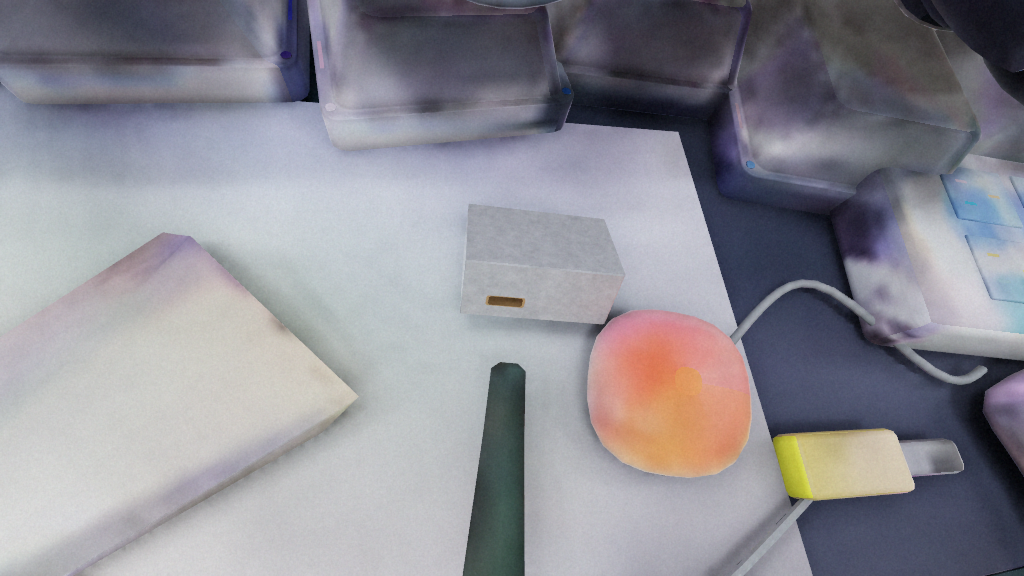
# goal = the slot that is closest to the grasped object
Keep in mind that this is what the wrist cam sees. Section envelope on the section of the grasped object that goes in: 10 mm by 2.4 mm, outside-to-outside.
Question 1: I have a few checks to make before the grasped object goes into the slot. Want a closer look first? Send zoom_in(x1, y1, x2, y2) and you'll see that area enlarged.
zoom_in(380, 230, 670, 520)
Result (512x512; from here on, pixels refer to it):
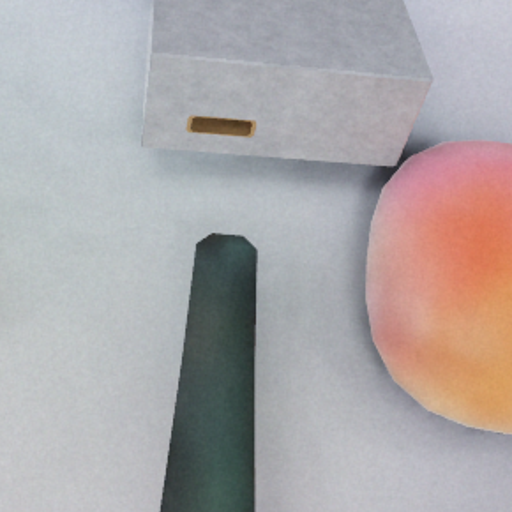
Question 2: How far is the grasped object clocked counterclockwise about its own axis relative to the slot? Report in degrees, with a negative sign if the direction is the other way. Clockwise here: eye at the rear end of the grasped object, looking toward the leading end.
4
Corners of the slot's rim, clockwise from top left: [192, 116], [253, 121], [249, 136], [190, 131]
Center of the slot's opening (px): [221, 126]
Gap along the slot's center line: 27 mm
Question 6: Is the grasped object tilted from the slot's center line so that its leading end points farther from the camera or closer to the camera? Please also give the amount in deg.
Farther, 11°
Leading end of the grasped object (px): [227, 239]
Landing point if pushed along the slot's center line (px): [221, 125]
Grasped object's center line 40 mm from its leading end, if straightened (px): [240, 492]
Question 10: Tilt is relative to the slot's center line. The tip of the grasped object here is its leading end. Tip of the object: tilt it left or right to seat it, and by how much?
Left by 5°
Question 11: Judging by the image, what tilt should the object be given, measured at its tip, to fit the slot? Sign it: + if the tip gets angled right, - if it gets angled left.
-5°
